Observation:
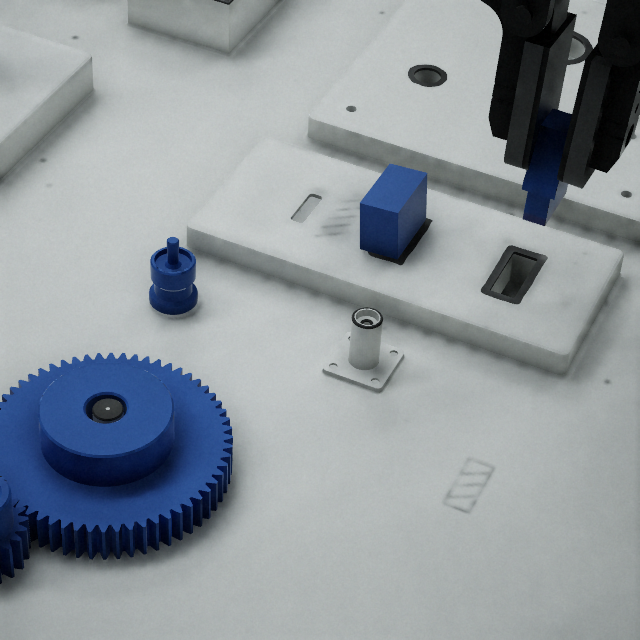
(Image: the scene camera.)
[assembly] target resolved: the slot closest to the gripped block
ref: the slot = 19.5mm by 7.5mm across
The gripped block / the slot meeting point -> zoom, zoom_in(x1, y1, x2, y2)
zoom_in(280, 80, 640, 440)
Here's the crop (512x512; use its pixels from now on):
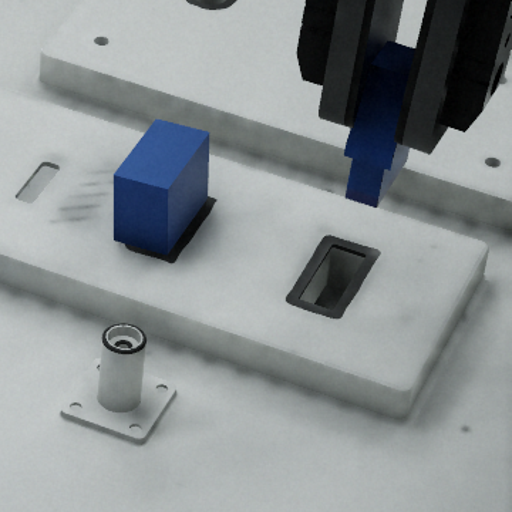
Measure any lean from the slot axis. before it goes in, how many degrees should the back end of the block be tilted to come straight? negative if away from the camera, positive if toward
+4°
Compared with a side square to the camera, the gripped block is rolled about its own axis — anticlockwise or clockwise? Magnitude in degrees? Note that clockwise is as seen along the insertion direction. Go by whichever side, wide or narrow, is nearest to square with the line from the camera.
clockwise, 12°
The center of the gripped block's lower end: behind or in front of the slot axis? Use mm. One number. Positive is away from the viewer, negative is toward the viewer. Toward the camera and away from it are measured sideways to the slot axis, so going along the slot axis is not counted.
-4.6
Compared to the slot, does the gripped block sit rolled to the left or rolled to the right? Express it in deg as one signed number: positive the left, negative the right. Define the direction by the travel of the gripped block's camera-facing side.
0
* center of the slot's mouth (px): [332, 276]
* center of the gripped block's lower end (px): [376, 178]
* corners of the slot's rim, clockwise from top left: [332, 243], [367, 254], [333, 310], [297, 298]
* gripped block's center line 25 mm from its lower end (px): [399, 66]
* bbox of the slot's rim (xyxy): [297, 243, 367, 310]
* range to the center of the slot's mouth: 50.3 cm
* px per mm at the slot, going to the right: 5.1
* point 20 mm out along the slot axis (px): [345, 197]
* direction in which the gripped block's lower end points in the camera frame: [-0.09, 0.78, 0.62]
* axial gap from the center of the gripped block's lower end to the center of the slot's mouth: 29.0 mm
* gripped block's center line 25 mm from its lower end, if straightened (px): [394, 70]
